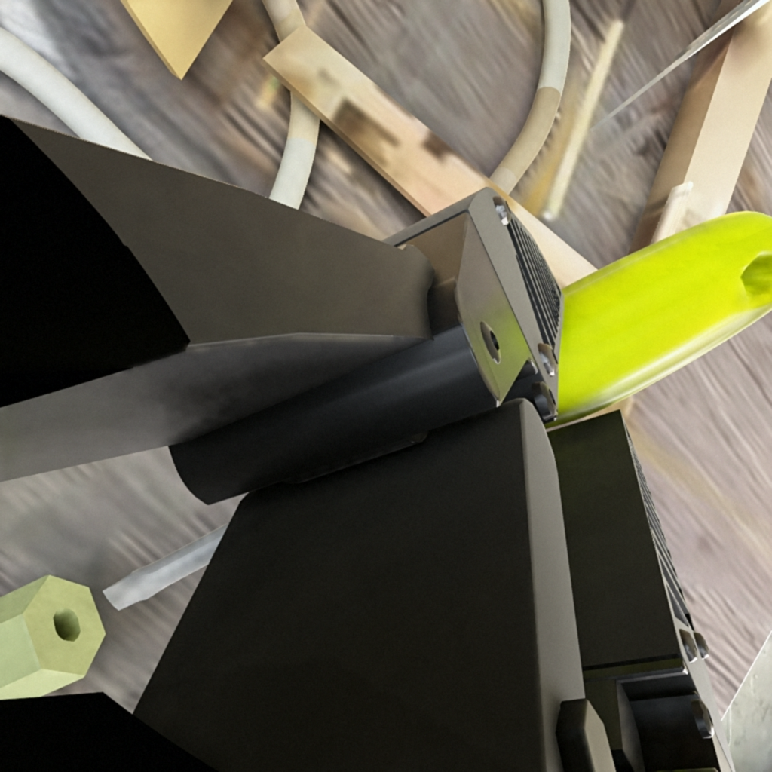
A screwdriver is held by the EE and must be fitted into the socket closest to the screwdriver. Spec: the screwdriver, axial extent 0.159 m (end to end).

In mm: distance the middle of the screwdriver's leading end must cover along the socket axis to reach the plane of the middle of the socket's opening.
8 mm
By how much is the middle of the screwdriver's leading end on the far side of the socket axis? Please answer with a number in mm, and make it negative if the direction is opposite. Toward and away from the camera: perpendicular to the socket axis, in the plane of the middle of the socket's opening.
3
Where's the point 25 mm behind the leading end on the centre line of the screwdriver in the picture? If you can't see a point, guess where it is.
(216, 545)
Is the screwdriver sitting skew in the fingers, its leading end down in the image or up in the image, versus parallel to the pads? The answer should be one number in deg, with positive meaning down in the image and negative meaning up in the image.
-1
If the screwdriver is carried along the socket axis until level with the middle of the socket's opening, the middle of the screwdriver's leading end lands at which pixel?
(77, 616)
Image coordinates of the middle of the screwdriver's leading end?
(110, 600)
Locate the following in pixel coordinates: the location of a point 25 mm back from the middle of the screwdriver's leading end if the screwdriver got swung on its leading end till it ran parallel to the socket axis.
(212, 553)
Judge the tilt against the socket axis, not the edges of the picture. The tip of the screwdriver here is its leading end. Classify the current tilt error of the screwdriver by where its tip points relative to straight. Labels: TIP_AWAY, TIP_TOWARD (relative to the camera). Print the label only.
TIP_TOWARD
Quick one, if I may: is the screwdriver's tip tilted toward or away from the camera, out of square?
Toward
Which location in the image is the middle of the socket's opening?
(67, 624)
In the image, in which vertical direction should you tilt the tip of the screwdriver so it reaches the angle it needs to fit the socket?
Up
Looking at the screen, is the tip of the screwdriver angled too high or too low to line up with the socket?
Too low
